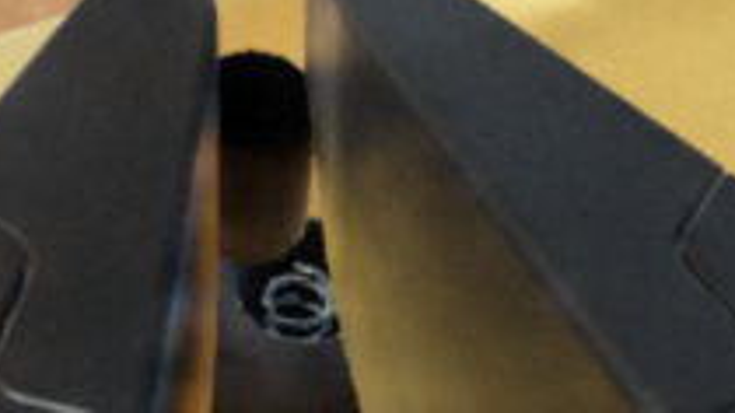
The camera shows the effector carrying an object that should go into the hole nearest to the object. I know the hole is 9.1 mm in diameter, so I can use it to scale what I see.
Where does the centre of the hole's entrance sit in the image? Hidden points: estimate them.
[301, 280]
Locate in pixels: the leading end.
[247, 214]
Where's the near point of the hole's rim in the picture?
[299, 337]
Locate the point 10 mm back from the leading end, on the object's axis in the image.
[253, 123]
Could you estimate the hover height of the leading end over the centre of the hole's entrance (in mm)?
7.9 mm
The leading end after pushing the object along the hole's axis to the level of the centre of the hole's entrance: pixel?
[244, 295]
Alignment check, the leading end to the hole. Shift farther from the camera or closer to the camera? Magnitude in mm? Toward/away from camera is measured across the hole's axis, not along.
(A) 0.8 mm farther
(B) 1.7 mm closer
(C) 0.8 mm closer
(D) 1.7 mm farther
D
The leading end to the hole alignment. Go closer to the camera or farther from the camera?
farther
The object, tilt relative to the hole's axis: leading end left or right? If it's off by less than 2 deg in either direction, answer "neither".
neither
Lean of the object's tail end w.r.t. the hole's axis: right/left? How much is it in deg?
right, 1 deg
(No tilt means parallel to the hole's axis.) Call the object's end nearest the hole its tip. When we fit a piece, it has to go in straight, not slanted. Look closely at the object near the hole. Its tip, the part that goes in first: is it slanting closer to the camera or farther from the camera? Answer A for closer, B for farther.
B
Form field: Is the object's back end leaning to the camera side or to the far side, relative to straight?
The back end leans 9° to the camera side.
